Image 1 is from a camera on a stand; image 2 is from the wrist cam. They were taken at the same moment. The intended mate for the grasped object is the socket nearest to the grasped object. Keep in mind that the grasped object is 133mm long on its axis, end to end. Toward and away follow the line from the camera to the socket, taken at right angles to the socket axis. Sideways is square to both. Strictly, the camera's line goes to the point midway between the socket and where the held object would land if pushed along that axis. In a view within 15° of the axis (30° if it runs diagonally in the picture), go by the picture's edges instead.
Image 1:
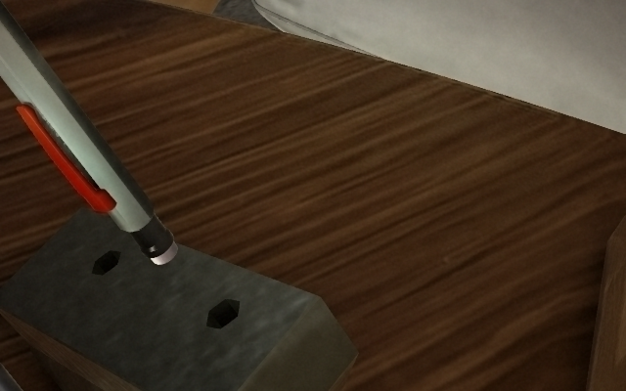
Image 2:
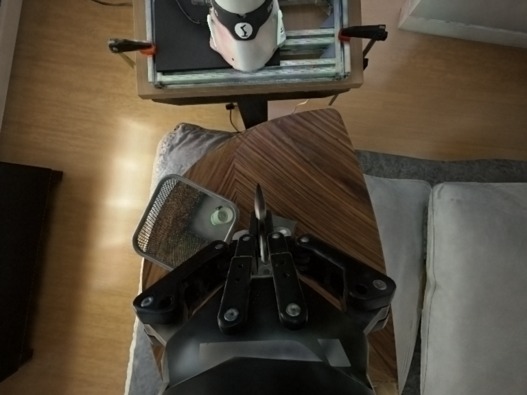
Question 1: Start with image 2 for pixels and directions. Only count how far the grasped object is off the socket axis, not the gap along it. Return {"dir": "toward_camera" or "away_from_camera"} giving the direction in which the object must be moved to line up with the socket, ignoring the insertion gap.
{"dir": "toward_camera"}
